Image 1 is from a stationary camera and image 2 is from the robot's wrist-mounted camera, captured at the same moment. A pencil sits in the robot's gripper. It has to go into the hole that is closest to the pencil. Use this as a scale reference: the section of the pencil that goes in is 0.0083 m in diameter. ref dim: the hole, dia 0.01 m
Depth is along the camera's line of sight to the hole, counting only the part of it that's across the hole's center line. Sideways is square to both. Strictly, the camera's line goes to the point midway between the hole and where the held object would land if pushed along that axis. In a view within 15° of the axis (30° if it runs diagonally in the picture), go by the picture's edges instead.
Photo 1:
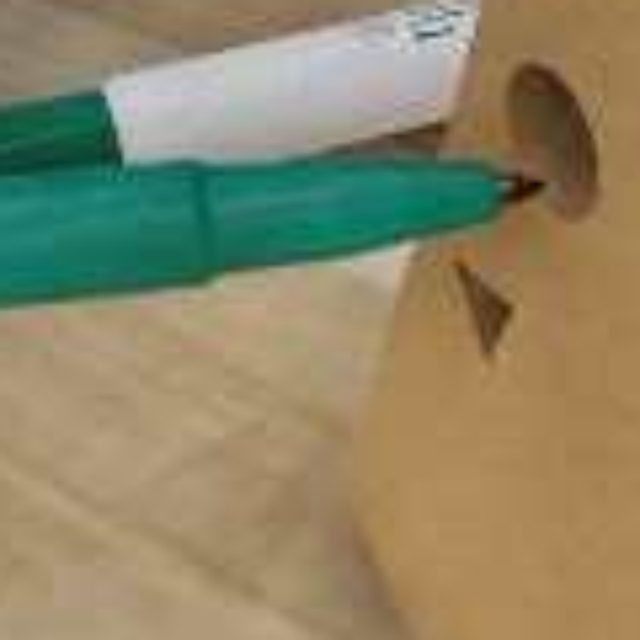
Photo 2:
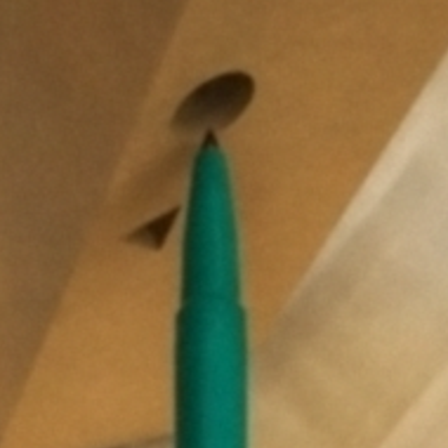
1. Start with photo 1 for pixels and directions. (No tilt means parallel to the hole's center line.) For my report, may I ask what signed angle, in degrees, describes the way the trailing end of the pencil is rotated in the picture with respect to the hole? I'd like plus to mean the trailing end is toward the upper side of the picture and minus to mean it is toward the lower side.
+13°

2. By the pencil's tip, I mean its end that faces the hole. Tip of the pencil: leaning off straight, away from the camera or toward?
Toward

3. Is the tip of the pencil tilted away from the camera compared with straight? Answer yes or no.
no

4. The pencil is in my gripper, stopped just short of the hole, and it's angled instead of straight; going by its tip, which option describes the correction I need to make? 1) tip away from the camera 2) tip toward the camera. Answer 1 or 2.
1

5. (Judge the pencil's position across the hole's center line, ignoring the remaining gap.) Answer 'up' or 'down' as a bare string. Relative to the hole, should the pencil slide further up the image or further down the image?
up

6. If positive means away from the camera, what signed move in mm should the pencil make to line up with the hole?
-2 mm
